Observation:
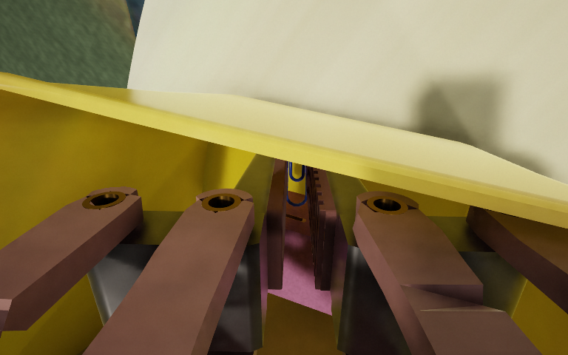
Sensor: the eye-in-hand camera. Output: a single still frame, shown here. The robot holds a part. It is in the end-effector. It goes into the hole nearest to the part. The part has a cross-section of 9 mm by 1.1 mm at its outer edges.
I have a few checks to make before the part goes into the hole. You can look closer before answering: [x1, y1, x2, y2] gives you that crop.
[240, 140, 340, 240]
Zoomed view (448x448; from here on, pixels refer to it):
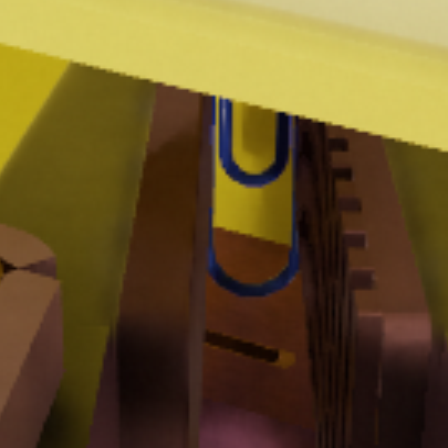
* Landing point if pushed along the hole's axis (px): (241, 346)
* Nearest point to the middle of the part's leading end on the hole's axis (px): (231, 292)
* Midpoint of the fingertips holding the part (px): (255, 100)
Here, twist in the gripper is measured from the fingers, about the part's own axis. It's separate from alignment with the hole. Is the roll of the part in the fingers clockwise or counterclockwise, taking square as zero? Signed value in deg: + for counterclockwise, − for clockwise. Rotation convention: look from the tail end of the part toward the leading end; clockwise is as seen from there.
-4
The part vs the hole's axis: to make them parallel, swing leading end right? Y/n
No
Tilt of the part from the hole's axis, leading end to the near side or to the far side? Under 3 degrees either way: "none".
Near side
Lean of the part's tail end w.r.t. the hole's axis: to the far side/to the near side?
Far side
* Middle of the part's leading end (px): (251, 297)
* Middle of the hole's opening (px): (221, 341)
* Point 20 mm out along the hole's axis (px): (265, 121)
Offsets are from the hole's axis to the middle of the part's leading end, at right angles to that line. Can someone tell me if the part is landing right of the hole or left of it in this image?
It's landing right of it.
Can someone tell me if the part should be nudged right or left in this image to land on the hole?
It should be nudged left.
